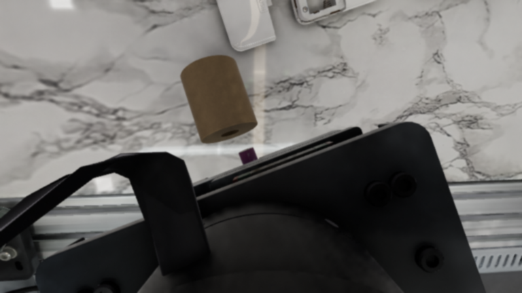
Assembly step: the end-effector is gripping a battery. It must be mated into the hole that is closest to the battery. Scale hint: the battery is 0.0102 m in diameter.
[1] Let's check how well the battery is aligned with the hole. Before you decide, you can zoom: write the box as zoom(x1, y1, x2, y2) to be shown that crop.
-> zoom(180, 90, 280, 190)
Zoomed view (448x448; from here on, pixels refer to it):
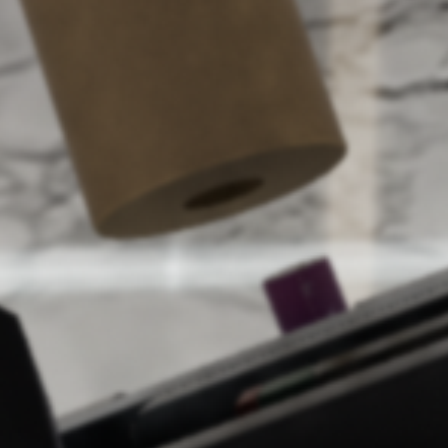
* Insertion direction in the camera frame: [-0.33, -0.94, 0.11]
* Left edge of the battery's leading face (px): [259, 279]
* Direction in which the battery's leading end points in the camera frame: [-0.36, -0.93, -0.08]
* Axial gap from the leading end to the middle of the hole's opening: 13.3 mm
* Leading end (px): [293, 265]
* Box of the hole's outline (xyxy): [184, 178, 263, 209]
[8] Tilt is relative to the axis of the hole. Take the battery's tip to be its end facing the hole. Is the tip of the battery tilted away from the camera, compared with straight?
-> No
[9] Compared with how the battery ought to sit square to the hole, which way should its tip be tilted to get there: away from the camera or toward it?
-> Away from the camera
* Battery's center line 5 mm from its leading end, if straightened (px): [304, 299]
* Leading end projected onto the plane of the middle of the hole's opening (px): [263, 178]
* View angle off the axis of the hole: 78°
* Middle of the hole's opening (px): [224, 194]
